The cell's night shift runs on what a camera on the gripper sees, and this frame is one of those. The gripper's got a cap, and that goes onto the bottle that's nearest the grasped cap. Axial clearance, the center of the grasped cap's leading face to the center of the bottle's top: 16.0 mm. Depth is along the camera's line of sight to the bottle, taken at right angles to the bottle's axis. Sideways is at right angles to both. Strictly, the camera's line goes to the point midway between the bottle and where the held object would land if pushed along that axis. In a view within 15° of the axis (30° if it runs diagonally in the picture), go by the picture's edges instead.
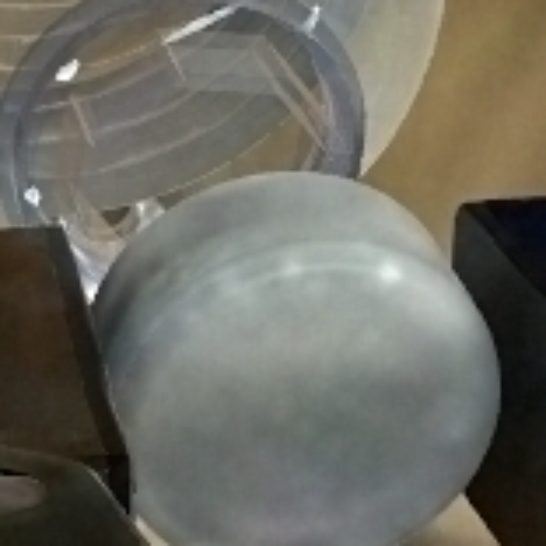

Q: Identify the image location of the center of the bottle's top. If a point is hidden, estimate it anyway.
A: (209, 198)
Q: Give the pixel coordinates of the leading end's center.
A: (268, 338)
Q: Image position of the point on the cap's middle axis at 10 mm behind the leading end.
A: (302, 423)
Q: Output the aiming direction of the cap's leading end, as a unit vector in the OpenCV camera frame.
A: [-0.05, -0.48, 0.88]
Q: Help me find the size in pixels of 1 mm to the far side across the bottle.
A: 11.5
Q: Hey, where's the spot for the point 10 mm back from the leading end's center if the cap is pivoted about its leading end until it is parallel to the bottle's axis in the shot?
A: (305, 417)
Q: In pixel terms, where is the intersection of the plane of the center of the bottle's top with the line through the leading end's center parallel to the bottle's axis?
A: (218, 228)
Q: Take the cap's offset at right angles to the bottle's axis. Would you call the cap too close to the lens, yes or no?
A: No
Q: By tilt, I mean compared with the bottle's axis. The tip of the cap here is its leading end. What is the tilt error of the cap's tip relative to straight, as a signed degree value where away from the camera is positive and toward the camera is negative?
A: -1.9°
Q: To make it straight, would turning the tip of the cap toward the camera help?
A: No
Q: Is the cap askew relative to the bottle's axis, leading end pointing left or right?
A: right
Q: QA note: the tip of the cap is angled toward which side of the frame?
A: Right
